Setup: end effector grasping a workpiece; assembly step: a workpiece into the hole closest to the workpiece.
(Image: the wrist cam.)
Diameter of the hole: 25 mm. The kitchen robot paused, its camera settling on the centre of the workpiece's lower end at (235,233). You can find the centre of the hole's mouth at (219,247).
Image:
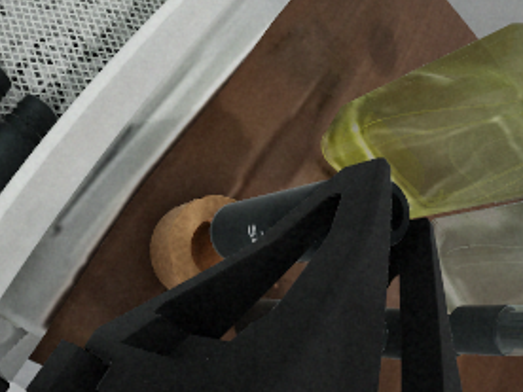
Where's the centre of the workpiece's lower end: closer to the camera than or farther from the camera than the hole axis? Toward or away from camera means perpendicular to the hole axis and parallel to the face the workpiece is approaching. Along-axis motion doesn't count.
farther
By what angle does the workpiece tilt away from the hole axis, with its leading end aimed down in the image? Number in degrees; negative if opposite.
-2.0
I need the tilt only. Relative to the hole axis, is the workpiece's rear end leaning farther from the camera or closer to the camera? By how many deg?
farther, 1.6°
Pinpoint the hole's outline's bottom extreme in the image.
(224,278)
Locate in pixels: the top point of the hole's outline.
(213,217)
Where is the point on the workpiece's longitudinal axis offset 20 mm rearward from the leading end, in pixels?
(262,229)
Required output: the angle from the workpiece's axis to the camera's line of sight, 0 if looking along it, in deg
28.9°
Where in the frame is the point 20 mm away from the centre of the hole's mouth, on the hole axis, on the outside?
(242,244)
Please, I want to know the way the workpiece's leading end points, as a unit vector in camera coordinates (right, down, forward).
[-0.55, 0.19, 0.82]
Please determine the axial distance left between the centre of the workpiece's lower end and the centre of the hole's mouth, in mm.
10.5 mm
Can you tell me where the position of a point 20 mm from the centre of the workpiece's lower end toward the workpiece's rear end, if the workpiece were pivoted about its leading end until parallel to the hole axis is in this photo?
(260,227)
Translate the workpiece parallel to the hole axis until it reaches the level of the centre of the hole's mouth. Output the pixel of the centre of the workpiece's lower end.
(223,235)
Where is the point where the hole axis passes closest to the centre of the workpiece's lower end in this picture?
(230,246)
